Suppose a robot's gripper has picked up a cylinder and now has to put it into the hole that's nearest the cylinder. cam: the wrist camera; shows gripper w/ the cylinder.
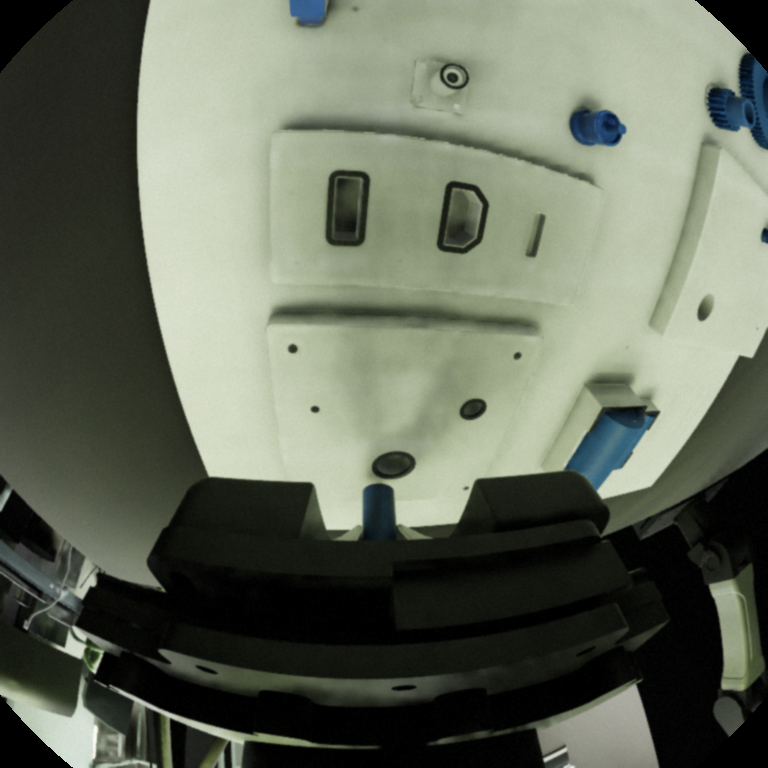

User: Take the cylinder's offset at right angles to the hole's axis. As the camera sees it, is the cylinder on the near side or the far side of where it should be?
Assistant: the far side

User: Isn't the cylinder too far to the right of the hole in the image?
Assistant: No

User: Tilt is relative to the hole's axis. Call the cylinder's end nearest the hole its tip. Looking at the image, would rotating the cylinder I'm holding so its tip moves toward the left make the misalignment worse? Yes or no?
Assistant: No
